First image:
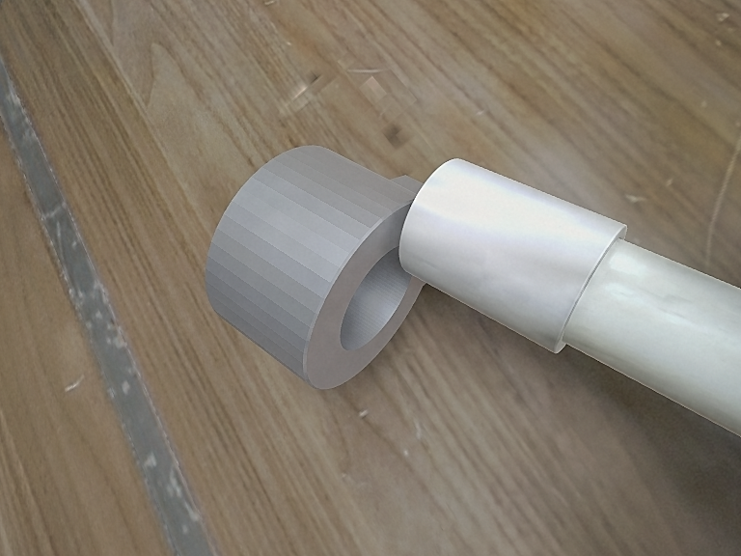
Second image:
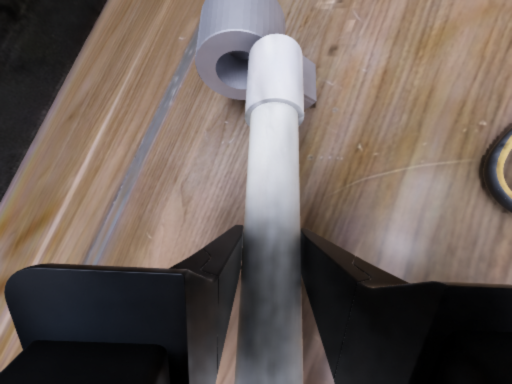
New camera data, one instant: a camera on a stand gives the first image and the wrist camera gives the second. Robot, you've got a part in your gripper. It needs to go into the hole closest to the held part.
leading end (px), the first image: [435, 217]
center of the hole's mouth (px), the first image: [379, 298]
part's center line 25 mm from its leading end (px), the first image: [518, 256]
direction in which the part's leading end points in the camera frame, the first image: [-0.77, -0.45, 0.46]
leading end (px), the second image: [275, 59]
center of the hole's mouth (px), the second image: [240, 72]
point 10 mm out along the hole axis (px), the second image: [239, 84]
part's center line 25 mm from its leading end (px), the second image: [274, 91]
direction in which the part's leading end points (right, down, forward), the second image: [0.04, -0.95, 0.31]
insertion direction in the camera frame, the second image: [0.04, -0.97, 0.24]
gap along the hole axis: 4 mm
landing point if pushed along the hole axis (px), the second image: [275, 54]
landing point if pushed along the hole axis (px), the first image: [424, 211]
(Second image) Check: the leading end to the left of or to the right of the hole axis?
right
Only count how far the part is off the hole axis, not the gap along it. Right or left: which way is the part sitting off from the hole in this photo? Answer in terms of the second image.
right
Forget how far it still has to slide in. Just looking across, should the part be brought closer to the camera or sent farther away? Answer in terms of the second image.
farther away
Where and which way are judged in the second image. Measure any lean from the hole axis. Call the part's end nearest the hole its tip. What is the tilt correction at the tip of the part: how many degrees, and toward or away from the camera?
4° toward the camera
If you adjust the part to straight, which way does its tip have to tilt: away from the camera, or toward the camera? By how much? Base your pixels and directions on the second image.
Toward the camera, 4 degrees
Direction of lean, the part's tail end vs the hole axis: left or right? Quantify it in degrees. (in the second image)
0 degrees
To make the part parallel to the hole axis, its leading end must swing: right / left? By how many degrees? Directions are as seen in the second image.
0 degrees
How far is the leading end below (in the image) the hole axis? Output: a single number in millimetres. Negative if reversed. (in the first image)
-27
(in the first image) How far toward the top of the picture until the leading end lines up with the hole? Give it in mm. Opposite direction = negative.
-27
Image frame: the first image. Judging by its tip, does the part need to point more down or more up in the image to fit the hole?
up
